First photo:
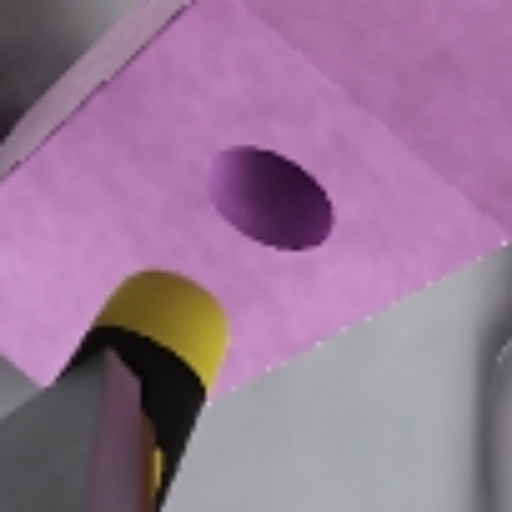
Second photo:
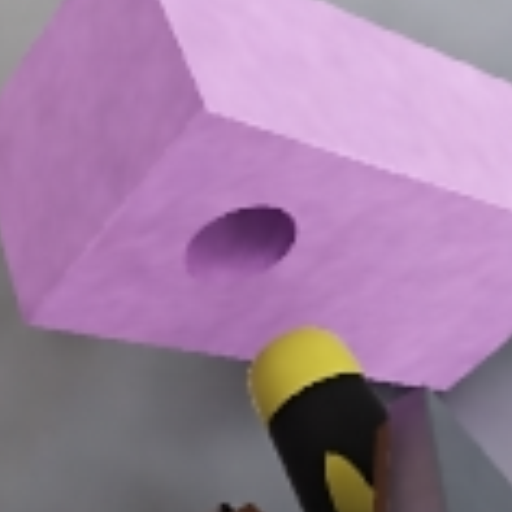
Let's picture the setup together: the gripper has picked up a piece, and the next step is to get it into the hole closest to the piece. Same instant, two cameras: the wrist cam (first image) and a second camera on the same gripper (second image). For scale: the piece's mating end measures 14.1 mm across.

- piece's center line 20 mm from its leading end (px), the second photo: [360, 481]
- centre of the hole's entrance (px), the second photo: [240, 246]
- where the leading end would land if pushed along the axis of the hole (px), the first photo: [239, 197]
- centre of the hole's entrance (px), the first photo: [268, 199]
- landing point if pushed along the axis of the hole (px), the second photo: [248, 260]

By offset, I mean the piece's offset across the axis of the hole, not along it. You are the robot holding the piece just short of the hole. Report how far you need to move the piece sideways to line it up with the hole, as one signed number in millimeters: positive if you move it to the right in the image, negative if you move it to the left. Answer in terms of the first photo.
+2.9 mm

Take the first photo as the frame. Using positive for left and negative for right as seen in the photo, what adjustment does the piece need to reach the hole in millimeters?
-2.9 mm
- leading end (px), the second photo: [284, 347]

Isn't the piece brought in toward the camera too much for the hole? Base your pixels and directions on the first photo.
No

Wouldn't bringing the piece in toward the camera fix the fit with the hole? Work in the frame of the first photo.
Yes
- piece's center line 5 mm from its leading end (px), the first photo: [163, 332]
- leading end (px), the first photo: [185, 292]
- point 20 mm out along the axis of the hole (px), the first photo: [191, 339]
